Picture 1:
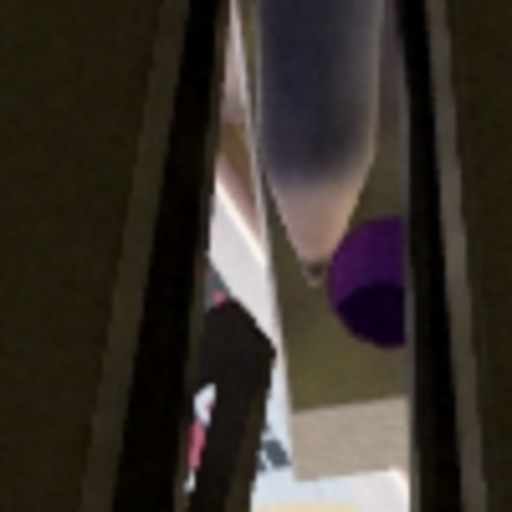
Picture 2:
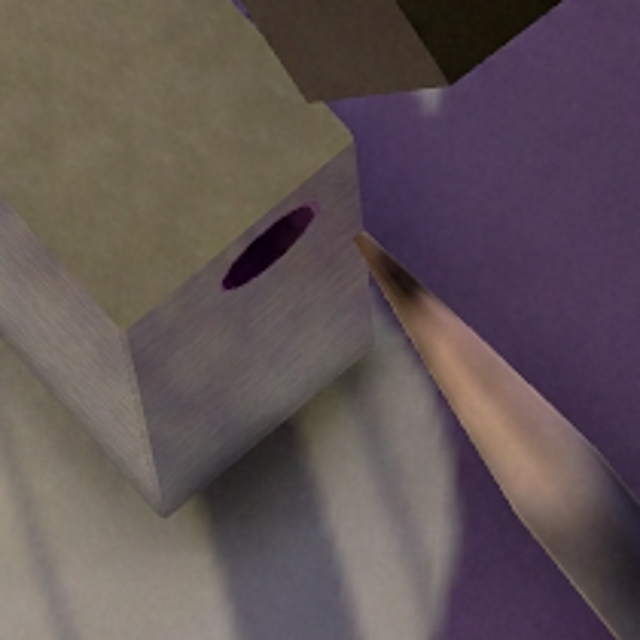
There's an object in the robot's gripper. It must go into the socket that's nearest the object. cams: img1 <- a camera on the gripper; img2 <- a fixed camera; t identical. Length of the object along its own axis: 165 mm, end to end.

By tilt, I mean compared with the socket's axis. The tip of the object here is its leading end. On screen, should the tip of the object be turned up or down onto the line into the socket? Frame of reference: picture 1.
up
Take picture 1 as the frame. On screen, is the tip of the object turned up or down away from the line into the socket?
down
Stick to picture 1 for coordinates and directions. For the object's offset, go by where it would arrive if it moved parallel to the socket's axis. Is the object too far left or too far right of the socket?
left
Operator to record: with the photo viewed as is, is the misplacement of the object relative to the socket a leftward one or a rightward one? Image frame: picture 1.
Leftward
